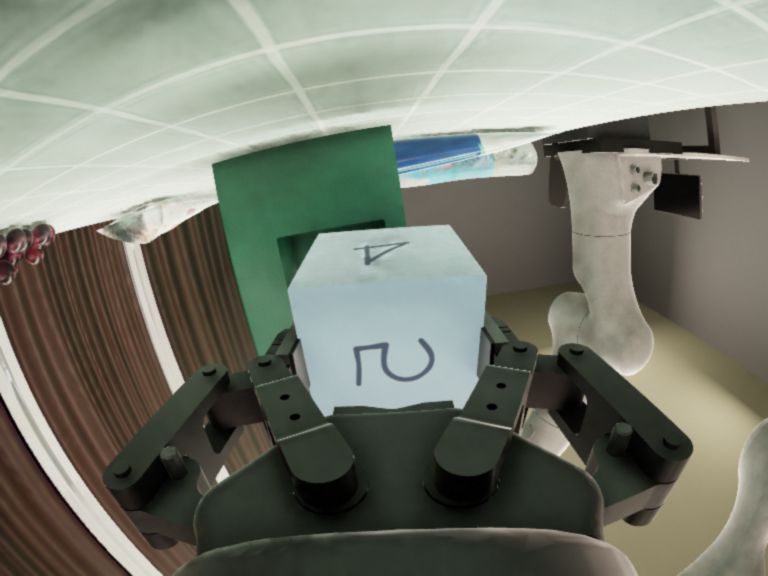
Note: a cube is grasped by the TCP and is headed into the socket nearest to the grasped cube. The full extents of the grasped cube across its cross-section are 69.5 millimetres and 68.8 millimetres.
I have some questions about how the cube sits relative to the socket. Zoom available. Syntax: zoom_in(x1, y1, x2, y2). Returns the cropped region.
zoom_in(230, 50, 580, 400)
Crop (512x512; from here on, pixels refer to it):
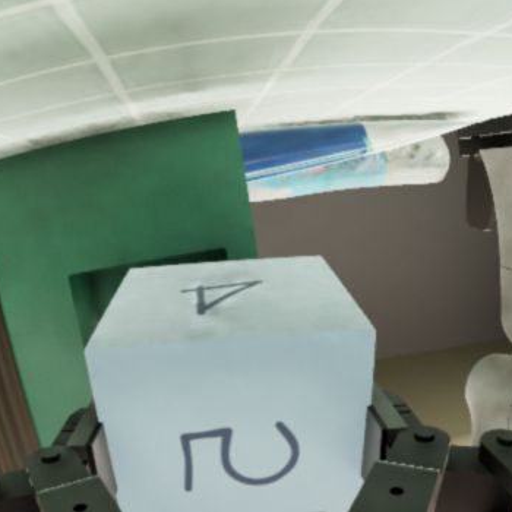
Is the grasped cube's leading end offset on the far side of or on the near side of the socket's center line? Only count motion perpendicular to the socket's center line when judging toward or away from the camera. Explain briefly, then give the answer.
Leading end at [231, 348], socket at [159, 337]
Gap along the axis ≈ 32.7 mm
Pushed straight in, it lands at [229, 326]
Its miss has a component of 23.2 px to the near side
Scale that way ≈ 2.18 px/mm
Offset = 23.2 / 2.18 = 10.6 mm
Answer: Near side
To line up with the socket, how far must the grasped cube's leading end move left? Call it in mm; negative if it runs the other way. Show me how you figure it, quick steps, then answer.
Leading end at [231, 348], socket at [159, 337]
Gap along the axis ≈ 32.7 mm
Pushed straight in, it lands at [229, 326]
Its miss has a component of 67.4 px right
Scale that way ≈ 2.26 px/mm
Offset = 67.4 / 2.26 = 29.8 mm
Answer: 29.8
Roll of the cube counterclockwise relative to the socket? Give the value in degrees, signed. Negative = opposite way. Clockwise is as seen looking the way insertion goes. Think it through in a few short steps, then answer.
Across its leading end, its midline runs from [140, 354] to [321, 342]
Matched to the socket, that would run from [142, 361] to [321, 335]
So it's rolled about 5° clockwise
Answer: -5
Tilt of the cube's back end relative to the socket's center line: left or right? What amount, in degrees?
Right, 1°
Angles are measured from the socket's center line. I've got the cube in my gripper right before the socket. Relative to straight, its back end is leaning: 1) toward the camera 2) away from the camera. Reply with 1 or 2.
2
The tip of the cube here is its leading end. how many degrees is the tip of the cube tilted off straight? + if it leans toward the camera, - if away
+7°
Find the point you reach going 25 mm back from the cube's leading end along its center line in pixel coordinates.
[233, 379]
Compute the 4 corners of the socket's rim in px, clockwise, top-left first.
[67, 275], [225, 247], [248, 398], [101, 419]
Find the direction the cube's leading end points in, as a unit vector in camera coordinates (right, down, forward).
[-0.01, -0.41, 0.91]
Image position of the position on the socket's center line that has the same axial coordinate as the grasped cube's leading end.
[150, 361]
